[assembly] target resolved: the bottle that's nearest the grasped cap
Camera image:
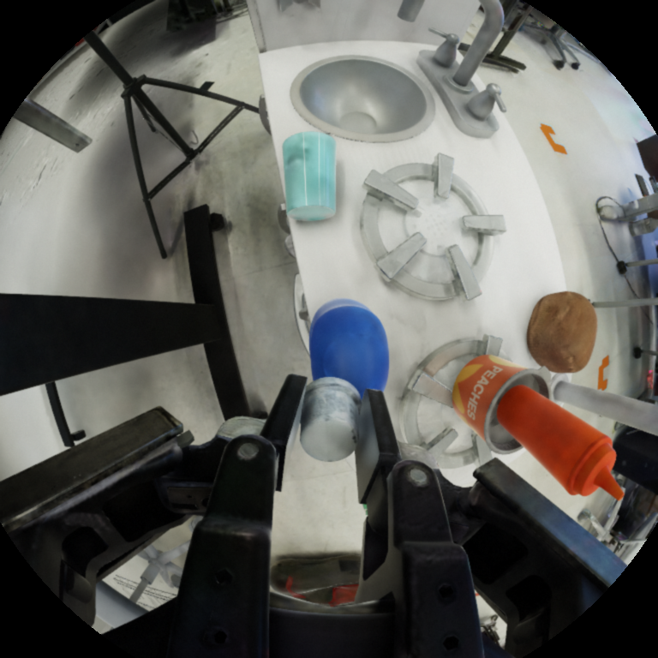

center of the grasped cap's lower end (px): x=330, y=404
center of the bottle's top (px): x=354, y=375
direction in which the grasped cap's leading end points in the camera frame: [0.02, -0.23, 0.97]
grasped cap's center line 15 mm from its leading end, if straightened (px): x=330, y=418
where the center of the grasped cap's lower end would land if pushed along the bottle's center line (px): x=329, y=397
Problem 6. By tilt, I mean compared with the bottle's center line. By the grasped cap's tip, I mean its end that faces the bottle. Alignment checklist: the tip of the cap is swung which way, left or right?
right
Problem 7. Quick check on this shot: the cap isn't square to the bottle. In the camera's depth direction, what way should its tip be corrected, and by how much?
Away from the camera, 10°
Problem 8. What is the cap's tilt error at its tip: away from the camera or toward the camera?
The tip is off by 10° toward the camera.
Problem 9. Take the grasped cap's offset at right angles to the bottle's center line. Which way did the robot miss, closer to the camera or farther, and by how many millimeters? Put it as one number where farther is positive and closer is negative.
+7.4 mm
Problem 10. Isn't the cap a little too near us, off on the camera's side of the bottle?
No
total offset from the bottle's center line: 14.5 mm
